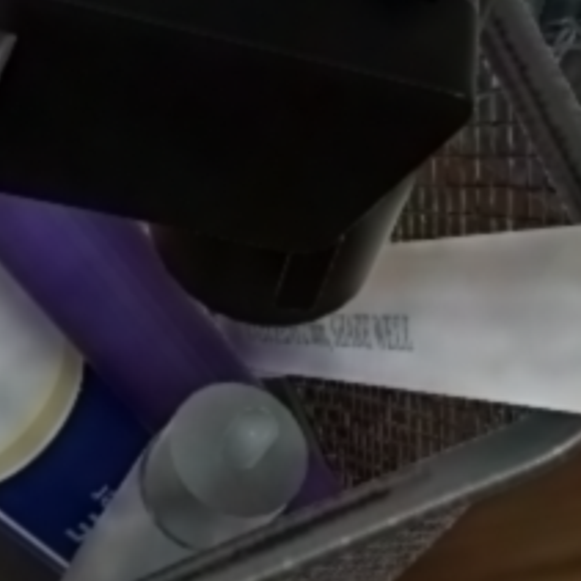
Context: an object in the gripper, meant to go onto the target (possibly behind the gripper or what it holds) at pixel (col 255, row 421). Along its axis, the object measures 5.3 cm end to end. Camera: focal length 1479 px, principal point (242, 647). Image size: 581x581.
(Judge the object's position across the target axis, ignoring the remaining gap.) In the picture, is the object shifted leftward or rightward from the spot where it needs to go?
It's shifted rightward.

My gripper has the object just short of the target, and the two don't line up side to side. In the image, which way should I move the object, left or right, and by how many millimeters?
Left, 1.5 mm

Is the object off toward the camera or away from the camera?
away from the camera

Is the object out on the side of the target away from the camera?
Yes

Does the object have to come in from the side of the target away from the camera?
Yes

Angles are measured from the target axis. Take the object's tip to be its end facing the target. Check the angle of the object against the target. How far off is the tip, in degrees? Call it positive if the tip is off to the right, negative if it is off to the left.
-11°

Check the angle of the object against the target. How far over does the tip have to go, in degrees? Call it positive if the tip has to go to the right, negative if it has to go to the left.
+11°
